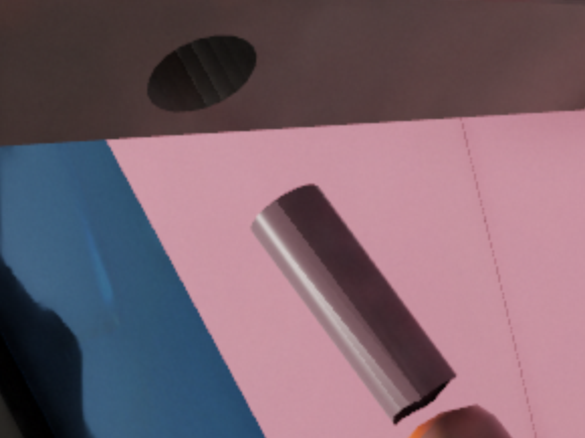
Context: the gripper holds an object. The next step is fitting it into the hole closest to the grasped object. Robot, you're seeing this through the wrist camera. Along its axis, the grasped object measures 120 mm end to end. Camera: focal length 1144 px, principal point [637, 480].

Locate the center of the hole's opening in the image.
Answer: [202, 75]

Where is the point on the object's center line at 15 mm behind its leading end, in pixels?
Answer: [368, 316]

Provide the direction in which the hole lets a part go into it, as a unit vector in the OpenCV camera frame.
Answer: [-0.50, -0.86, 0.09]

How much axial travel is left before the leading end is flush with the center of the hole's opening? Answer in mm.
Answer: 13.5 mm

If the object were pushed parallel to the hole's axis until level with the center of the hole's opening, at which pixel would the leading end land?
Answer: [227, 105]

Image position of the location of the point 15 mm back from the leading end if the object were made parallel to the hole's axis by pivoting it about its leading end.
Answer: [349, 324]

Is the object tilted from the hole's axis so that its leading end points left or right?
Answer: Left

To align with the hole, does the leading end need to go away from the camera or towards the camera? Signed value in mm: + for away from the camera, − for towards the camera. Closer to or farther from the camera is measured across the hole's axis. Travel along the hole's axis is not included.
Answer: -7.4

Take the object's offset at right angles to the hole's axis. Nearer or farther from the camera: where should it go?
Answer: nearer

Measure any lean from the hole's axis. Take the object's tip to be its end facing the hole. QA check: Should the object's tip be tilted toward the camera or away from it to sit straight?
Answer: The tip should be tilted 5° away from the camera.

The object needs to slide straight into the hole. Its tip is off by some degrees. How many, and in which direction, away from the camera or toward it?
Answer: 5 degrees, toward the camera.
